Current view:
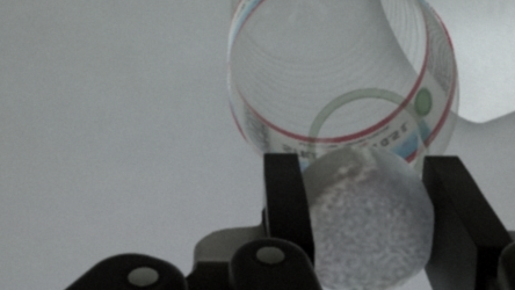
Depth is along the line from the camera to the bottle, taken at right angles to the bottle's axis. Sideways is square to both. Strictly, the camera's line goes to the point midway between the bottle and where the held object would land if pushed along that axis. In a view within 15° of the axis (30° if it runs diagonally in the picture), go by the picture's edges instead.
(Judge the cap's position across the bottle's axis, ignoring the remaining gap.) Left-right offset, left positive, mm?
6.8 mm
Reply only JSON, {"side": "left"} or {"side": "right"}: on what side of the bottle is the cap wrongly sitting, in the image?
{"side": "left"}
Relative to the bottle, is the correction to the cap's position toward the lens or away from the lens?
Toward the lens
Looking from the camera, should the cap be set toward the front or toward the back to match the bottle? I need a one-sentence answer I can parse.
It should be set toward the front.
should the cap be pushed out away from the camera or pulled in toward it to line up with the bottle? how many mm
pulled in toward the camera, 2.5 mm
